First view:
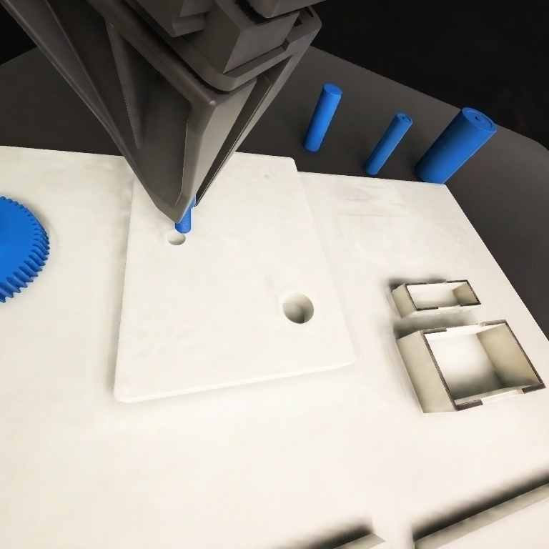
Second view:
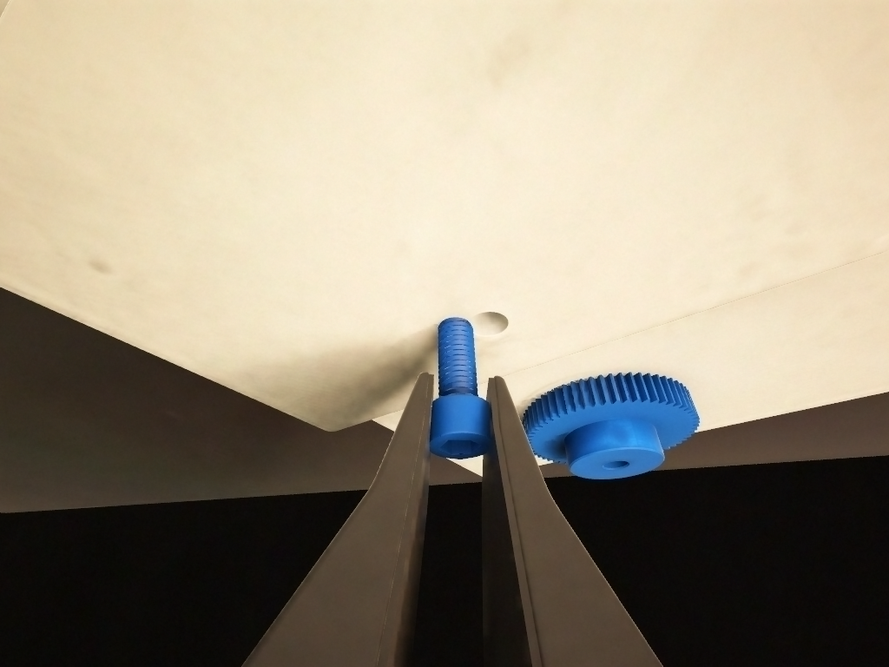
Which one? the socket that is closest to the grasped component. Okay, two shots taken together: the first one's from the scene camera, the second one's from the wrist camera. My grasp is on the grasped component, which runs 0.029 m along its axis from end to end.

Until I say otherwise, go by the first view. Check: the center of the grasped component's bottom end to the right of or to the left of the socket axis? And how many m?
0.0039 m right
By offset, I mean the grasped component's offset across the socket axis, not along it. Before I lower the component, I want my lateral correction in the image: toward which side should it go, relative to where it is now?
The left.
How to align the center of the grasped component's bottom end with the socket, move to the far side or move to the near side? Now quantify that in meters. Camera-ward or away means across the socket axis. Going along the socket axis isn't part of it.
0.0064 m to the near side
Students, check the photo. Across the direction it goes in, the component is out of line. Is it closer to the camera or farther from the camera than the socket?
Farther
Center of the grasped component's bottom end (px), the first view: (183, 227)
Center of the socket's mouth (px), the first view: (176, 238)
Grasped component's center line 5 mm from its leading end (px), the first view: (182, 222)
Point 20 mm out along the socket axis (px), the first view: (173, 212)
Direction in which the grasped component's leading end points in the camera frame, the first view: [-0.26, 0.47, 0.84]
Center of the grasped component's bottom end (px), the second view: (455, 328)
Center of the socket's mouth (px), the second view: (488, 324)
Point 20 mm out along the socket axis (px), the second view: (495, 404)
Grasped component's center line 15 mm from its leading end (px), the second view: (457, 385)
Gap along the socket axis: 0.0003 m
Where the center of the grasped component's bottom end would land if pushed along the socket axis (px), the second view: (455, 327)
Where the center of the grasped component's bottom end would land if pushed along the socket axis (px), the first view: (183, 228)
